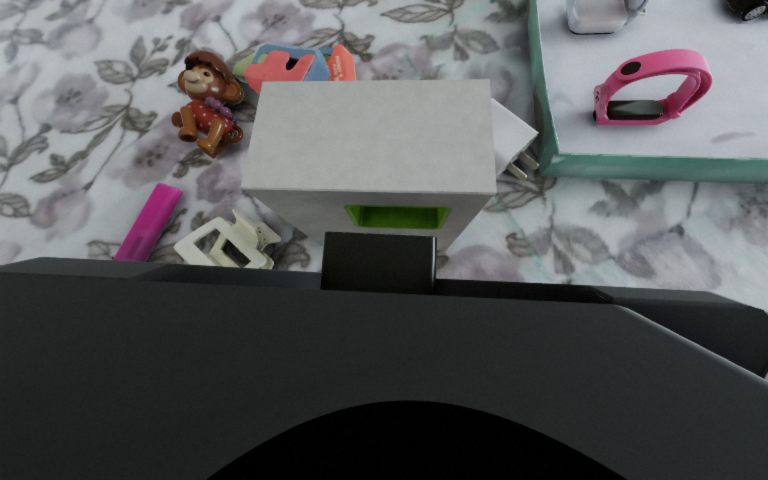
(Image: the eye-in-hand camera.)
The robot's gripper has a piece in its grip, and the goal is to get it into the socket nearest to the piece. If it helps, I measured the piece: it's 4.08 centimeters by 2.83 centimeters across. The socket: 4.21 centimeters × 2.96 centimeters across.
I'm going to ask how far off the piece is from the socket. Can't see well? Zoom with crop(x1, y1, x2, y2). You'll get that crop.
crop(240, 90, 500, 350)
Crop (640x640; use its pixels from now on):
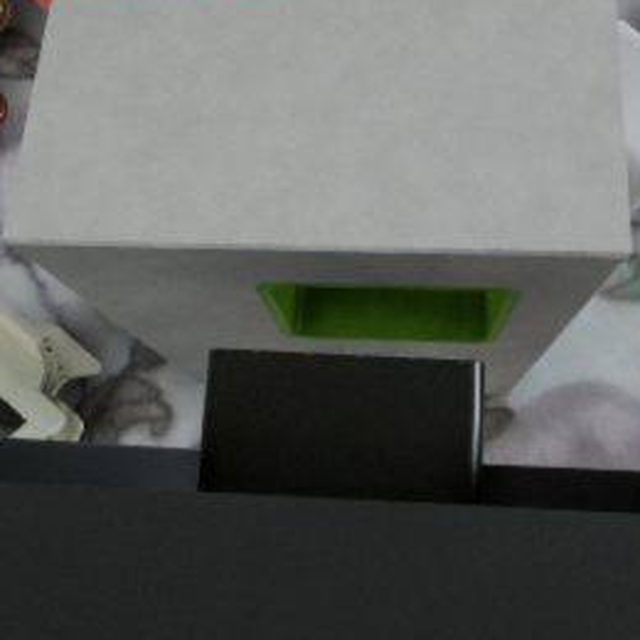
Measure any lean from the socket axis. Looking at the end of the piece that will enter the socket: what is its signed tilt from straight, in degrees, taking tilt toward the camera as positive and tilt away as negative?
6°
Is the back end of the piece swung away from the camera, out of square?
Yes
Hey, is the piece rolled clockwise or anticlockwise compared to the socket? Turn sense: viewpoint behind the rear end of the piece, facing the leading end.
Clockwise
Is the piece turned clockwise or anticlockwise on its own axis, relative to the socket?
Clockwise
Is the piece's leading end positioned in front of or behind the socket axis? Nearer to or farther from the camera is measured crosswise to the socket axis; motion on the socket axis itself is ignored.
In front
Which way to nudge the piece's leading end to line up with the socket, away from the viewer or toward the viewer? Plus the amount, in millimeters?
Away, 17.0 mm
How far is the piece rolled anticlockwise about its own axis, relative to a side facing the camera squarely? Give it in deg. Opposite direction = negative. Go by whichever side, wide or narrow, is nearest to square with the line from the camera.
1
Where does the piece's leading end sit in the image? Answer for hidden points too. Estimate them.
(347, 366)
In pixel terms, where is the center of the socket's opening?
(387, 316)
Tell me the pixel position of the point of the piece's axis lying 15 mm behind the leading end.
(342, 458)
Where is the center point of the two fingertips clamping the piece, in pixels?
(340, 495)
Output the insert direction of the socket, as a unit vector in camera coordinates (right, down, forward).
[0.05, -0.97, 0.24]
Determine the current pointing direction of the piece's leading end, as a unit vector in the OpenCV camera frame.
[0.05, -0.99, 0.14]
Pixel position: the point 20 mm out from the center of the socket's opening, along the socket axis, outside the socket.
(383, 416)
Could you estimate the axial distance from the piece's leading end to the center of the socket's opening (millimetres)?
14.9 mm
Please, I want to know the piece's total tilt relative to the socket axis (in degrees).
6°
